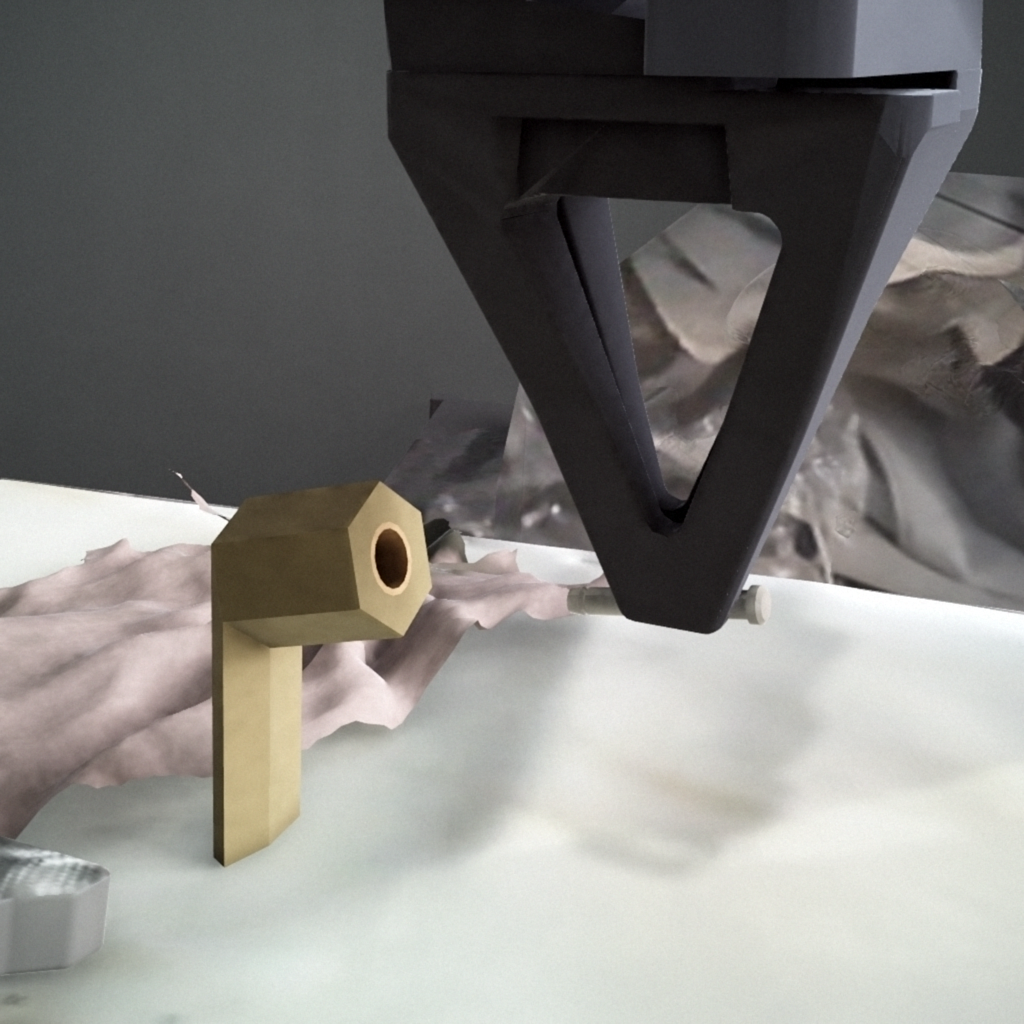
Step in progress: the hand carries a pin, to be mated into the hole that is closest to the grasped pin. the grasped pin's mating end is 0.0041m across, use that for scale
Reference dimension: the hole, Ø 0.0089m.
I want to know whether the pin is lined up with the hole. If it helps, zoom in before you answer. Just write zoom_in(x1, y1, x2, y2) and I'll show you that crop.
zoom_in(350, 470, 680, 800)
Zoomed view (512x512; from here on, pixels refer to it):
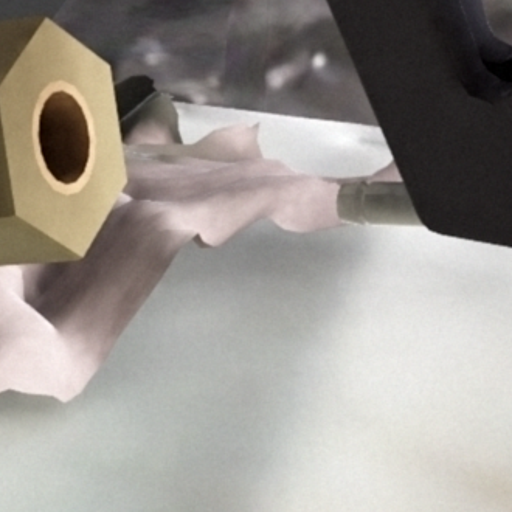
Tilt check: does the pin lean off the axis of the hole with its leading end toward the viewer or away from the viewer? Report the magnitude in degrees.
0°
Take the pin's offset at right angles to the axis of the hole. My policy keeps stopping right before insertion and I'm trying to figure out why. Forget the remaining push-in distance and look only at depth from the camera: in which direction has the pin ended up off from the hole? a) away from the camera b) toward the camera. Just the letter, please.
a
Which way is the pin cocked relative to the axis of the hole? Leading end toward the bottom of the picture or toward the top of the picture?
up
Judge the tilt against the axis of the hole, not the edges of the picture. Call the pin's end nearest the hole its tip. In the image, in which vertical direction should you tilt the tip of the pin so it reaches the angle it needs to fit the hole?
Down
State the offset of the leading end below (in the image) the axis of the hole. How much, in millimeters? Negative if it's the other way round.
8.7
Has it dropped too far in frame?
Yes
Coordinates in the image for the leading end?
(344, 202)
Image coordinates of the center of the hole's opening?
(64, 137)
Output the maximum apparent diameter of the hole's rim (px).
94
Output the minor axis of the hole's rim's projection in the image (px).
51
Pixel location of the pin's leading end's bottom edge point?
(344, 224)
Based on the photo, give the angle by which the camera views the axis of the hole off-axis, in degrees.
57
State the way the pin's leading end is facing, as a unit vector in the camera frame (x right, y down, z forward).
[-0.88, 0.01, 0.47]
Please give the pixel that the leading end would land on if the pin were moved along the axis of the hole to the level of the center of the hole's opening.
(123, 222)
